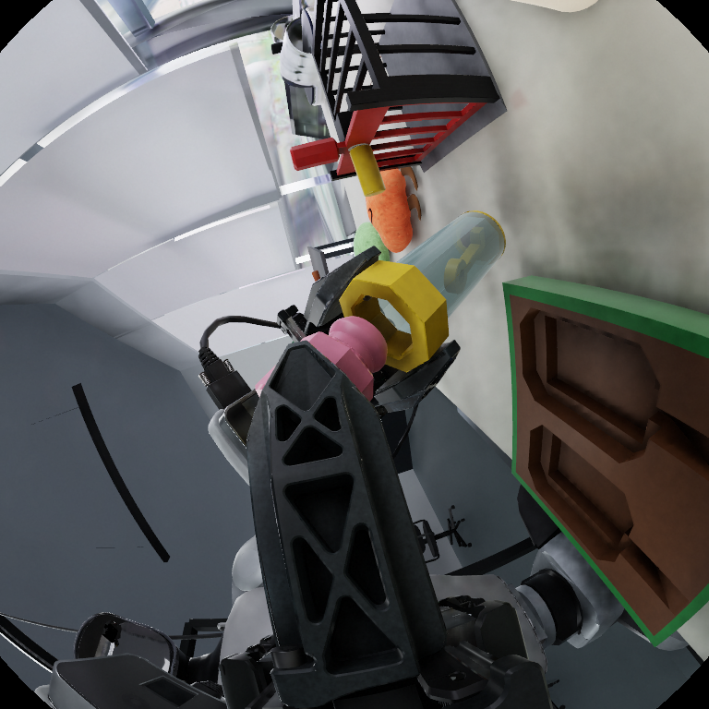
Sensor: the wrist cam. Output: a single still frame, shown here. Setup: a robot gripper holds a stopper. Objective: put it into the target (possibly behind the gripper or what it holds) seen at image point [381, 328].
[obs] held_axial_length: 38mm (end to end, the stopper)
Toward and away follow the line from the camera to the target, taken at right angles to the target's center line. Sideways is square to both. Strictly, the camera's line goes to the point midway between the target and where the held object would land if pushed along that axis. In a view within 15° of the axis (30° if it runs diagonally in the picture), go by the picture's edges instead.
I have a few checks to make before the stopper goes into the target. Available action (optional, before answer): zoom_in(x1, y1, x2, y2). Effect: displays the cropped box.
zoom_in(310, 240, 460, 390)
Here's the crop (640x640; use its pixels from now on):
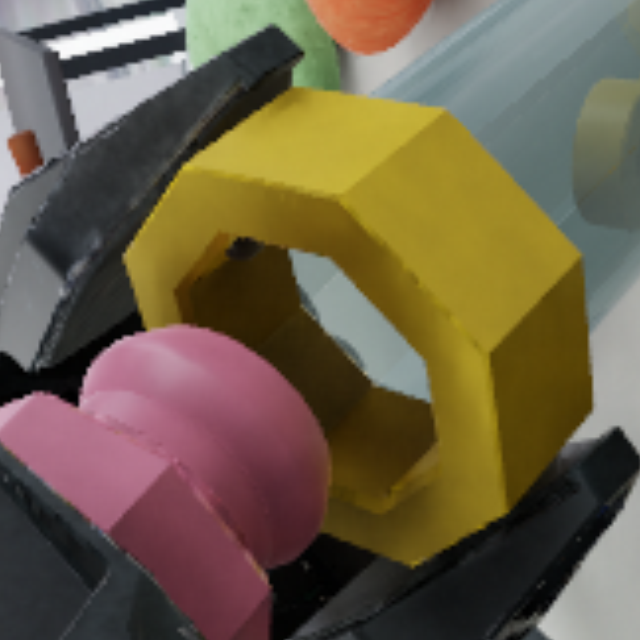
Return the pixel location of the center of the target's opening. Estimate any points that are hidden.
[304, 378]
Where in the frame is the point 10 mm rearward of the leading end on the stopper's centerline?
[158, 501]
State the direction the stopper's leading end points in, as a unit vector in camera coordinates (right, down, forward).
[0.58, -0.65, 0.49]
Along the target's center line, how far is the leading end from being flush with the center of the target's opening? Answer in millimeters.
3.8 mm
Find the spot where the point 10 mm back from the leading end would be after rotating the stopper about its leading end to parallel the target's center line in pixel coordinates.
[149, 495]
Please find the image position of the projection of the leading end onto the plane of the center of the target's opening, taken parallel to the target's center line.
[263, 391]
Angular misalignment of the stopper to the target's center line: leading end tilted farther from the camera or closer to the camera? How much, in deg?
farther, 1.0°
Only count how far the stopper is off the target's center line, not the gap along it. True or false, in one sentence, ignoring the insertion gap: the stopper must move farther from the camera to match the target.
False, it must not move farther from the camera.
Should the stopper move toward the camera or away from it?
toward
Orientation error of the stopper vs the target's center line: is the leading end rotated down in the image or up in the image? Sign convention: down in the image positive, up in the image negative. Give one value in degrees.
-4.5
